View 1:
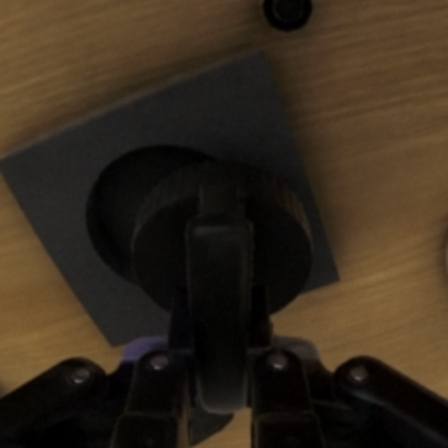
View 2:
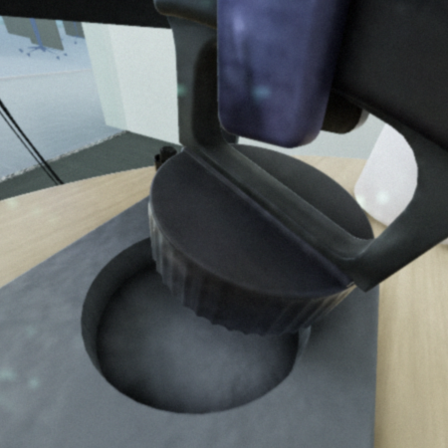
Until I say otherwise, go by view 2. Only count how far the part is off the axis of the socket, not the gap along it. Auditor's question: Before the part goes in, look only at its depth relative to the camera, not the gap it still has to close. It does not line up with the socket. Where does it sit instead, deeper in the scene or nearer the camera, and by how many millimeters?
Deeper in the scene, 17.5 mm
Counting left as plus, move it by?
14.3 mm
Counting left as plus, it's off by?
-14.3 mm
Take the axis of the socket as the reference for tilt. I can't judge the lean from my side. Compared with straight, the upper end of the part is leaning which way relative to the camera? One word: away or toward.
toward
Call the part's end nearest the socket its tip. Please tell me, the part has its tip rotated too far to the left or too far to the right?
Too far to the left.
